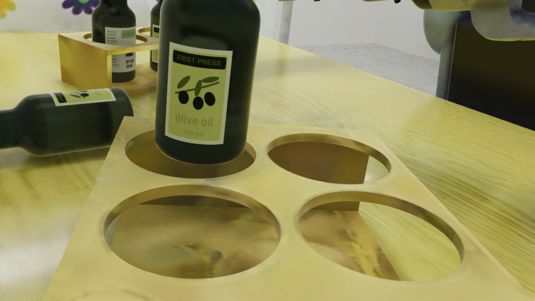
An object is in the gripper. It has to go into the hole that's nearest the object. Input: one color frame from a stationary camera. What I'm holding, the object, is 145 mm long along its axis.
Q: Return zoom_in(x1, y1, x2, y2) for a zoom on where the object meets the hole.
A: zoom_in(90, 0, 360, 270)
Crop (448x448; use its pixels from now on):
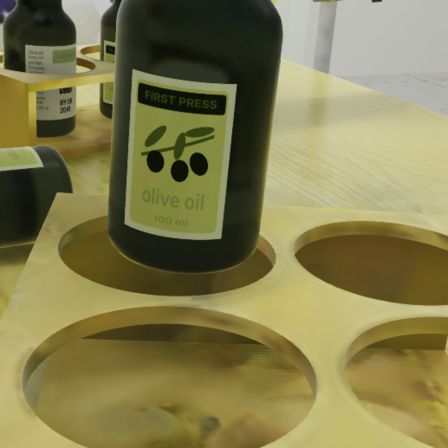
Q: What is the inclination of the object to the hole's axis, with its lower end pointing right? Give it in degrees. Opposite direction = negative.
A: -1
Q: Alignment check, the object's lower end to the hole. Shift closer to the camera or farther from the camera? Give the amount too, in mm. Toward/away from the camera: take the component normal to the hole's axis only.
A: farther, 5.3 mm
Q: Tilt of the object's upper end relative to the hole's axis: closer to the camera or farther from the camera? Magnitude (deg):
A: closer, 1 degree
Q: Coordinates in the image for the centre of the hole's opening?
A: [169, 248]
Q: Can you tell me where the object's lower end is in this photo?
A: [182, 247]
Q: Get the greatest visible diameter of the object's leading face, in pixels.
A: 138 px
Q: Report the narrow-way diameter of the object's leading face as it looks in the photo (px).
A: 55 px
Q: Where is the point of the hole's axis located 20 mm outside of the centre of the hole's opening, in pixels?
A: [172, 189]
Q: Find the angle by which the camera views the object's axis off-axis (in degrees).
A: 66 degrees
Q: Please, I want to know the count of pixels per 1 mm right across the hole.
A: 3.1
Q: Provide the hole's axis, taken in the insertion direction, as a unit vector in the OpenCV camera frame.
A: [-0.10, 0.92, 0.38]
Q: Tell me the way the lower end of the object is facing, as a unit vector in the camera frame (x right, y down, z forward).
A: [-0.13, 0.91, 0.39]
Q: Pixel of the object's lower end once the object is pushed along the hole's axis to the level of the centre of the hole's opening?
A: [182, 255]
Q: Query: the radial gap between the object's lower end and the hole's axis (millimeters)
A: 6.8 mm
